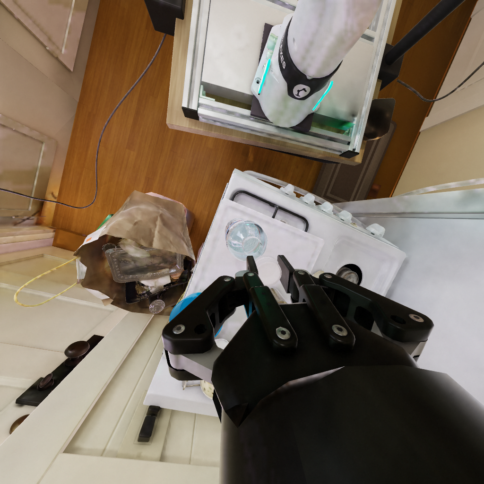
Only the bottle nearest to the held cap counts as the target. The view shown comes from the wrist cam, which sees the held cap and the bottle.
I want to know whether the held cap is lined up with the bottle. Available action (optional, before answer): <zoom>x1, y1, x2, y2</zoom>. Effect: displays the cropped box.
<zoom>220, 220, 320, 320</zoom>
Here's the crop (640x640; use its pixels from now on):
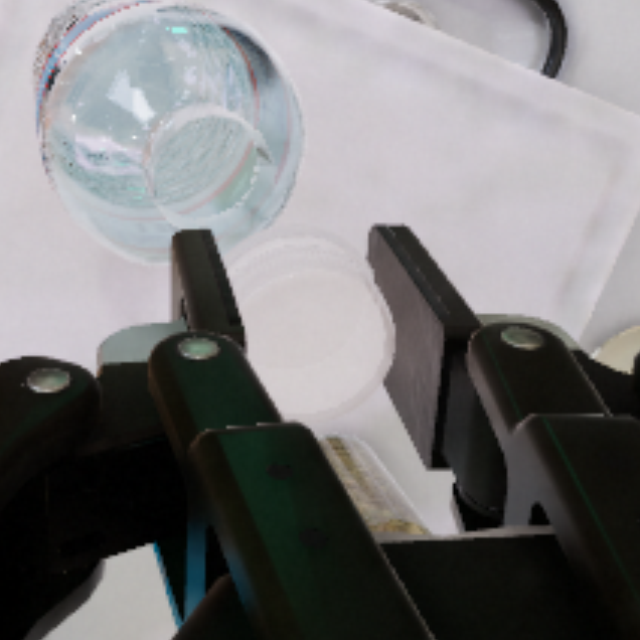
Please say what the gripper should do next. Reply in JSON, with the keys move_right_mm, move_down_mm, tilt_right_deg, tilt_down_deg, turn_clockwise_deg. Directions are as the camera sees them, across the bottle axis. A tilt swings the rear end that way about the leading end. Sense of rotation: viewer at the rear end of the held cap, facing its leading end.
{"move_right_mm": -5.5, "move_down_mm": -14.0, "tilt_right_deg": 5, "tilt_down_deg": -9, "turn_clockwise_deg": 0}
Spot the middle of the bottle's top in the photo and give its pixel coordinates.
(215, 178)
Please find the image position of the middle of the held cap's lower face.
(290, 304)
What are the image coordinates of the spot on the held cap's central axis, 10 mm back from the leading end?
(302, 335)
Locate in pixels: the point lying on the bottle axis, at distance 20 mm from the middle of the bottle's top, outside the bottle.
(237, 200)
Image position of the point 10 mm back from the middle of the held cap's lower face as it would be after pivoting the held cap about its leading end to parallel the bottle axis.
(308, 325)
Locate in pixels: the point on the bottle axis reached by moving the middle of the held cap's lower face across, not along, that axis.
(258, 222)
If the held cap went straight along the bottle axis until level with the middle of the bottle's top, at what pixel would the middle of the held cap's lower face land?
(241, 247)
